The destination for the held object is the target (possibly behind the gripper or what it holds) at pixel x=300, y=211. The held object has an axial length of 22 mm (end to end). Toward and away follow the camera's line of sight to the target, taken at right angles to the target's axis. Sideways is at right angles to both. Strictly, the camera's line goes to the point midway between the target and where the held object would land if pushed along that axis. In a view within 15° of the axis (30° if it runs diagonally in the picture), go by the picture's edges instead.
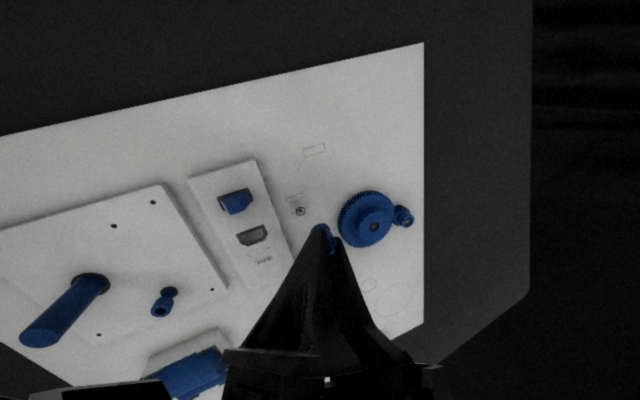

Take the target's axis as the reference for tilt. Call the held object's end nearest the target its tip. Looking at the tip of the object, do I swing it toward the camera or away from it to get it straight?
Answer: Away
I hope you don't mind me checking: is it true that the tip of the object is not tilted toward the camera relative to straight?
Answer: No
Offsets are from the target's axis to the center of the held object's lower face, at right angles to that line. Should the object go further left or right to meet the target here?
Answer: left
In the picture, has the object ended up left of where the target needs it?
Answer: No
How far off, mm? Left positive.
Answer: -5 mm
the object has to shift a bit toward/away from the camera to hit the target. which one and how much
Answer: toward, 6 mm
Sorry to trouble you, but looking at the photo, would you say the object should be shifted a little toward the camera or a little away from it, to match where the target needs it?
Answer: toward
